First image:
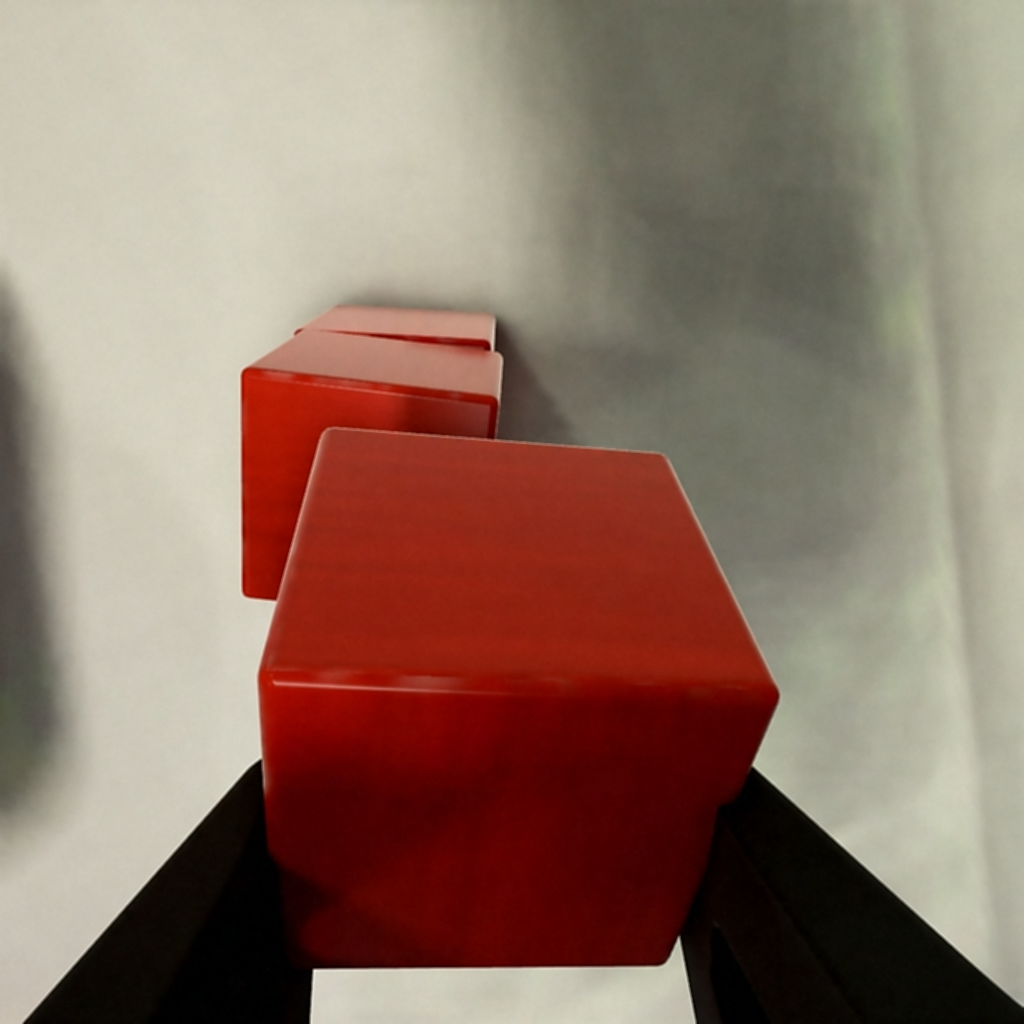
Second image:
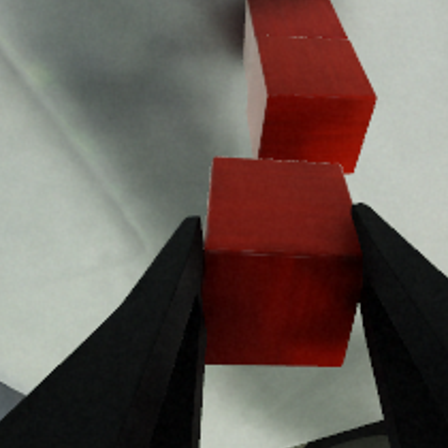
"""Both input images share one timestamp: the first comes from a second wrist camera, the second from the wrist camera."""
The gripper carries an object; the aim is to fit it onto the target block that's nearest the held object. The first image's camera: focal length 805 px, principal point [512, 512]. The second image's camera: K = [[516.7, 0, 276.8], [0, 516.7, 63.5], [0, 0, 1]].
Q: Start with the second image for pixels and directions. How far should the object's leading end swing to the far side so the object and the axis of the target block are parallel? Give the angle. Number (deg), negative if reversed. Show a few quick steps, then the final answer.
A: Leading end at [270, 210]
30 mm back along its center line: [278, 310]
If it were straight, that would be at [289, 327]
The difference has a component of 16.2 px to the near side
At about 2.56 px/mm, that's 16.2 / 2.56 = 6.3 mm
Its tail end leans asin(6.3 / 30) = 12° that way, so its leading end points to the far side
Final answer: -12

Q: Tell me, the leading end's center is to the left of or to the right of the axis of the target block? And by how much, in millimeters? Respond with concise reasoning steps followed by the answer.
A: Leading end at [270, 210], target block at [314, 138]
Gap along the axis ≈ 22.8 mm
Pushed straight on, it lands at [260, 146]
Its miss has a component of 54.9 px left
Scale that way ≈ 3.46 px/mm
Offset = 54.9 / 3.46 = 15.9 mm
Final answer: left, 15.9 mm

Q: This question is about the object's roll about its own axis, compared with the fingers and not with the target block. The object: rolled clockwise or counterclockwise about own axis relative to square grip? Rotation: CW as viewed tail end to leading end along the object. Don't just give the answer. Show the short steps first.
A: Across its leading end, its midline runs from [207, 207] to [331, 213]
Square in the fingers, that would run from [207, 215] to [332, 205]
So it's rolled about 9° clockwise
Final answer: clockwise

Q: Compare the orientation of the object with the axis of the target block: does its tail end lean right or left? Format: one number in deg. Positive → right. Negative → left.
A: -2

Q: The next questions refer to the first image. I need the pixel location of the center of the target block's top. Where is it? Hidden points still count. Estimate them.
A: [363, 504]

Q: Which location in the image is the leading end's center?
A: [481, 574]

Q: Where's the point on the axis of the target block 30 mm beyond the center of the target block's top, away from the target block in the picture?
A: [307, 620]

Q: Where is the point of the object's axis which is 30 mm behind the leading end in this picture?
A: [500, 839]

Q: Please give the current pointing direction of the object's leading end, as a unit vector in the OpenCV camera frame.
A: [-0.07, -0.55, 0.83]

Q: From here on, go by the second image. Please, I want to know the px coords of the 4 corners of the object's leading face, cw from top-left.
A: [211, 153], [342, 161], [322, 260], [203, 255]

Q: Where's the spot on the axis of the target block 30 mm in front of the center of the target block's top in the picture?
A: [339, 224]

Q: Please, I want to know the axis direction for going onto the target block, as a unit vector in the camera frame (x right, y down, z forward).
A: [-0.14, -0.58, 0.80]

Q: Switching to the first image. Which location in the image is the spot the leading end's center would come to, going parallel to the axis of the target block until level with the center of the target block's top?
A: [488, 495]
